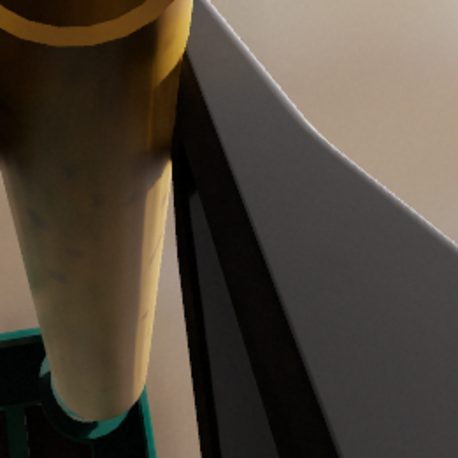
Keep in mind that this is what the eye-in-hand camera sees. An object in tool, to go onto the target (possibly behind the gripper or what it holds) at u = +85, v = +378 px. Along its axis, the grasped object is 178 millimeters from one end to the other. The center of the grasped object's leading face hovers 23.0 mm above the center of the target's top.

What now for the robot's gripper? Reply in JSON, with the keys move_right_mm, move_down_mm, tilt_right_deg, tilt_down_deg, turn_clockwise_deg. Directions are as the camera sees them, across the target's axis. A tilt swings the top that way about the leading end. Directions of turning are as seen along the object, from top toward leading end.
{"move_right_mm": -3.0, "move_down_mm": 1.1, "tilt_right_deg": 0, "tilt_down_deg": 7, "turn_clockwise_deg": 0}
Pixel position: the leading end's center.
(99, 366)
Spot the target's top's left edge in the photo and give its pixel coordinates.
(50, 378)
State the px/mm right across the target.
4.5
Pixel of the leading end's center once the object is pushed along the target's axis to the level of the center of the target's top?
(99, 372)
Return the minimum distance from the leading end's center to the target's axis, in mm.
3.2 mm
